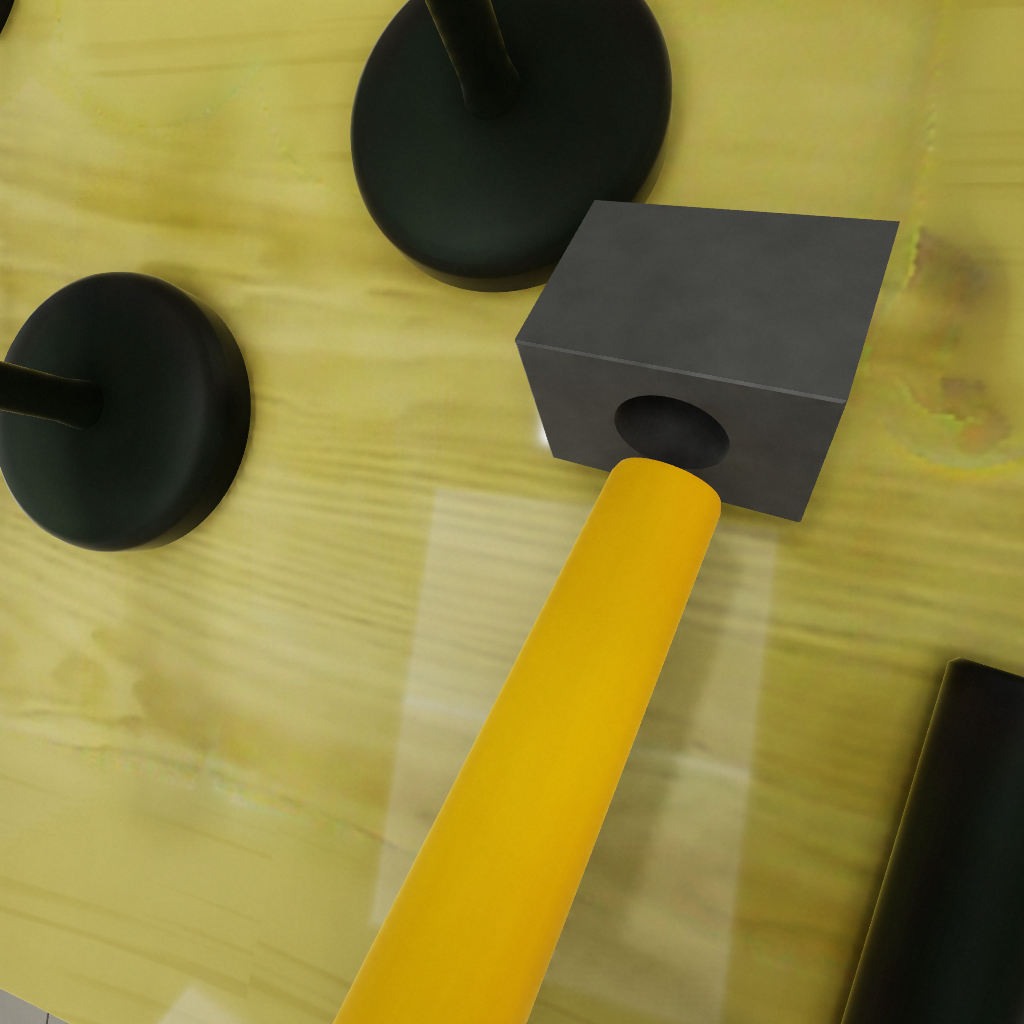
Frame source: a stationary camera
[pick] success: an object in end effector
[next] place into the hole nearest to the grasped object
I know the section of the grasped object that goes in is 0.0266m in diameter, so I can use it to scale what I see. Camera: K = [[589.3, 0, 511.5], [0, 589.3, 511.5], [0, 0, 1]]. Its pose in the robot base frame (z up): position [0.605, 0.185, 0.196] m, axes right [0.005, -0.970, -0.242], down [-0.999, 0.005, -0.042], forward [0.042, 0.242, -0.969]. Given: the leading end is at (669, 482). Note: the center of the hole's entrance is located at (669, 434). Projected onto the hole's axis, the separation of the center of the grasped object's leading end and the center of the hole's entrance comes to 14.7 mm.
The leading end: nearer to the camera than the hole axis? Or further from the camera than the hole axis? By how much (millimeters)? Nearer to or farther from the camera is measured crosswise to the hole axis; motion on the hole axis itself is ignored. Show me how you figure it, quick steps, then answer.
Leading end at (669, 482), hole at (669, 434)
Gap along the axis ≈ 14.7 mm
Pushed straight in, it lands at (690, 428)
Its miss has a component of 12.6 px nearer to the camera
Scale that way ≈ 2.47 px/mm
Offset = 12.6 / 2.47 = 5.1 mm
So: nearer, 5.1 mm
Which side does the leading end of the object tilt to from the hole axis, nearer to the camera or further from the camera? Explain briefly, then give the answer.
If it were straight, the object would be seen about 61° from end-on
It's seen about 69° from end-on
Its rear end leans 69 - 61 = 8° further from the camera, so its leading end points nearer to the camera
So: nearer
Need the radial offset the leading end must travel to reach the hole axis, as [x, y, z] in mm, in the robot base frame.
[-0.4, 4.5, -4.6]
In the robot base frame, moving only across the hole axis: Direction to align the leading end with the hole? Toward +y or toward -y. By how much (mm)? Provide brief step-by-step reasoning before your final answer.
Move to the right ≈ -3.9 mm, along [-0.38, -0.93, -0.03]
Move further from the camera ≈ 5.1 mm, along [-0.36, 0.18, -0.91]
y: -3.9 × -0.93 + 5.1 × 0.18 = 4.5 mm
So: +y, 4.5 mm
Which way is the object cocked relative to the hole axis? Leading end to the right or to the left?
right
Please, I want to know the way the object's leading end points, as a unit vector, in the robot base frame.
[0.89, -0.38, -0.27]
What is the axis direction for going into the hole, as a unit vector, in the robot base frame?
[0.85, -0.33, -0.40]
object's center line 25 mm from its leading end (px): (623, 585)
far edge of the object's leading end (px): (662, 498)
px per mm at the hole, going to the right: 4.3
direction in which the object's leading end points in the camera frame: [0.44, -0.88, 0.20]
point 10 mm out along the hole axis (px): (655, 469)
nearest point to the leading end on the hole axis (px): (648, 486)
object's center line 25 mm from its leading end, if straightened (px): (628, 583)
